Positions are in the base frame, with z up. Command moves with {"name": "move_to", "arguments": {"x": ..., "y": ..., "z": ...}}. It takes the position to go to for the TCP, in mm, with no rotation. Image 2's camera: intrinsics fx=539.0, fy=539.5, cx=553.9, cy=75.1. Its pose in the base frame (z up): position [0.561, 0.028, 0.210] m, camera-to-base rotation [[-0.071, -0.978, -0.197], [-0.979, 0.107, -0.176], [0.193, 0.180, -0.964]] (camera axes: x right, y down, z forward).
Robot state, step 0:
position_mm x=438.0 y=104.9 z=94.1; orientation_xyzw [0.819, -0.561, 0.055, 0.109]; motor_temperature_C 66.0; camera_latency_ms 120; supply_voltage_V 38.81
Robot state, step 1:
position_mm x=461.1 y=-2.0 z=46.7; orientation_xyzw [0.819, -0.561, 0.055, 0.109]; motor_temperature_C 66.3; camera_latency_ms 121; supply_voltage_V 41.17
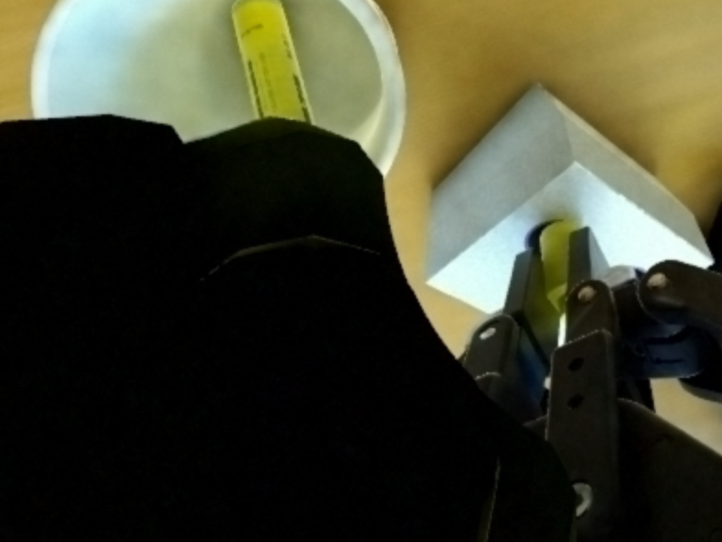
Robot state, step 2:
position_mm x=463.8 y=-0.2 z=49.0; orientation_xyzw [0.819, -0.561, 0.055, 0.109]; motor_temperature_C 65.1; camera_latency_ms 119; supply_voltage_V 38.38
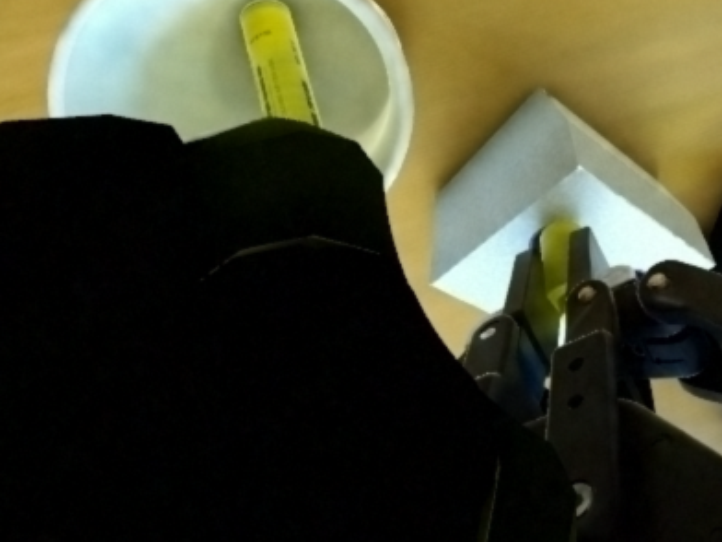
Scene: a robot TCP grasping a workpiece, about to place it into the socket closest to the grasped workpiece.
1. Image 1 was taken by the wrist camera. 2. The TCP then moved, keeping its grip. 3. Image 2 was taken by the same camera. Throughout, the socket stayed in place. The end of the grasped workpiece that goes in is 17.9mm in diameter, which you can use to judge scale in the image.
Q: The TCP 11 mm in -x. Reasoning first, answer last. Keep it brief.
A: Now at x=463.8 y=-0.2 z=49.0
Move by x=-11.0 y=0.0 z=0.0
x: 463.8 - 11.0 = 452.8
y: -0.2 + 0.0 = -0.2
z: 49.0 + 0.0 = 49.0
=> {"name": "move_to", "arguments": {"x": 452.8, "y": -0.2, "z": 49.0}}
